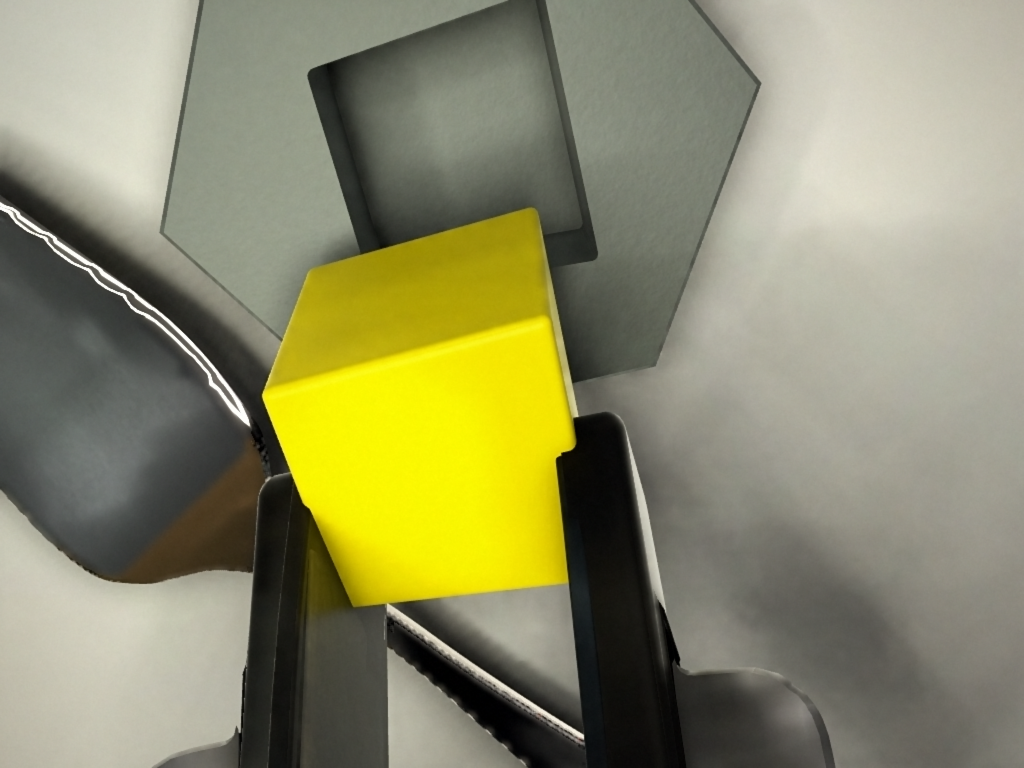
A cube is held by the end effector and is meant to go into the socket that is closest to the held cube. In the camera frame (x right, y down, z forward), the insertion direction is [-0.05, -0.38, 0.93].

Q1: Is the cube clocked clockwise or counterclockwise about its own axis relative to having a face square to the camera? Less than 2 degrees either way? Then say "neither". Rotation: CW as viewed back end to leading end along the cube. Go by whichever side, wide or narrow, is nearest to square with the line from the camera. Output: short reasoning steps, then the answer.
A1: Across its leading end, its midline runs from (339, 366) to (560, 324)
Square to the camera, that would run from (335, 338) to (561, 353)
So it's rolled about 17° counterclockwise
=> Counterclockwise
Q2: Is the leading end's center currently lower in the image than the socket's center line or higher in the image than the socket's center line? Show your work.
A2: Leading end at (449, 345), socket at (456, 159)
Gap along the axis ≈ 6.1 mm
Pushed straight in, it lands at (449, 329)
Its miss has a component of 169.5 px toward the bottom of the picture
Scale that way ≈ 7.91 px/mm
Offset = 169.5 / 7.91 = 21.4 mm
=> Lower
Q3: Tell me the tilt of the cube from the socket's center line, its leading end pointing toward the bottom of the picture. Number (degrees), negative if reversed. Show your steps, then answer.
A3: Leading end at (449, 345)
20 mm back along its center line: (443, 436)
If it were straight, that would be at (446, 411)
The difference has a component of 25.1 px toward the bottom of the picture
At about 8.77 px/mm, that's 25.1 / 8.77 = 2.9 mm
Its back end leans asin(2.9 / 20) = 8° that way, so its leading end points toward the top of the picture
=> -8
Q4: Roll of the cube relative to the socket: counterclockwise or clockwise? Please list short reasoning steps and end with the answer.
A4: Across its leading end, its midline runs from (339, 366) to (560, 324)
Matched to the socket, that would run from (340, 369) to (559, 321)
So it's rolled about 2° clockwise
=> Clockwise
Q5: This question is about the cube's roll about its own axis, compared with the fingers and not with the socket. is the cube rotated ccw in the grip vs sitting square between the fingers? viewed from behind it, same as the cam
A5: no
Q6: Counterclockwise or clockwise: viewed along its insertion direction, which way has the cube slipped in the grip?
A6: It has slipped clockwise in the grip.
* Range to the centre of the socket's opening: 12.2 cm
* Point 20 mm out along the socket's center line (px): (455, 192)
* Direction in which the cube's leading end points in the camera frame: [-0.02, -0.50, 0.86]
